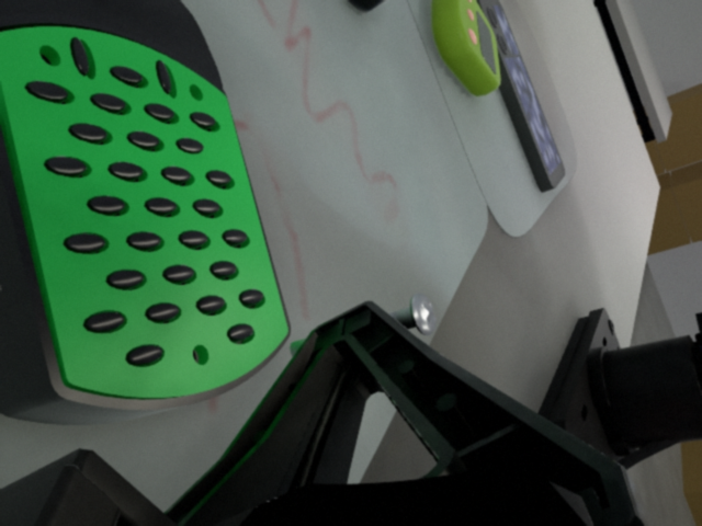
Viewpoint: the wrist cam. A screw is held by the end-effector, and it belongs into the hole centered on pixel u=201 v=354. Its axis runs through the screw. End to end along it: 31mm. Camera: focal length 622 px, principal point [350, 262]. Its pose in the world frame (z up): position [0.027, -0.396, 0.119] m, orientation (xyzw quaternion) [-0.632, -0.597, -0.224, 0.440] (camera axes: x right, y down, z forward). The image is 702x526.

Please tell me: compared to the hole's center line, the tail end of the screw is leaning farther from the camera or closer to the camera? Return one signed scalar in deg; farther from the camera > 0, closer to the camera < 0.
2
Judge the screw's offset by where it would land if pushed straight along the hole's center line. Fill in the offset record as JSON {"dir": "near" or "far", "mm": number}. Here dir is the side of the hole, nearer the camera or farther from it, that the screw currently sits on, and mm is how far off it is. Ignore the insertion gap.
{"dir": "far", "mm": 8}
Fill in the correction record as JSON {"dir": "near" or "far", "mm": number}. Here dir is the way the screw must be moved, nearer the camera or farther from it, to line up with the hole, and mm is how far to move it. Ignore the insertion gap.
{"dir": "near", "mm": 8}
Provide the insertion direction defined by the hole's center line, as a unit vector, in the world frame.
[0.00, 0.00, -1.00]
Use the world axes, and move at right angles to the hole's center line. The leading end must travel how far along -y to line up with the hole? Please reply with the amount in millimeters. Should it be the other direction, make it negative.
8
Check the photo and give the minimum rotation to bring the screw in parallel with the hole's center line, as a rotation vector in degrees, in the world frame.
[2, 1, 0]
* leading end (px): [295, 350]
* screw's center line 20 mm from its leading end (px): [378, 326]
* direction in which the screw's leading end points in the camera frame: [-0.82, 0.29, 0.49]
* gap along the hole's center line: 18 mm
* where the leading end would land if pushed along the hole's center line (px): [231, 368]
